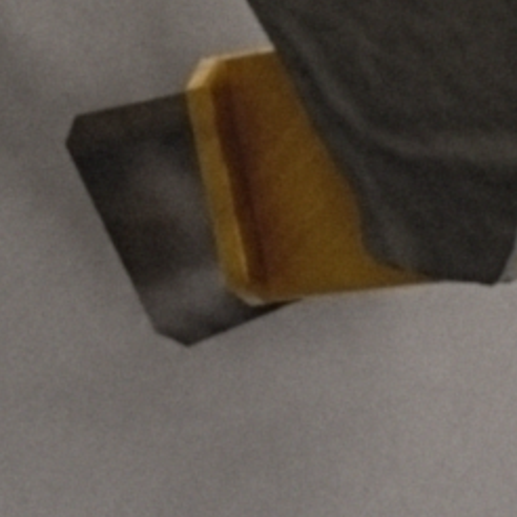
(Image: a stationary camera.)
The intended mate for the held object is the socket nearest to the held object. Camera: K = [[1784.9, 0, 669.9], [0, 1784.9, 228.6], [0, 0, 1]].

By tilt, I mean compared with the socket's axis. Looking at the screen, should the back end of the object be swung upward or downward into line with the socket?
upward
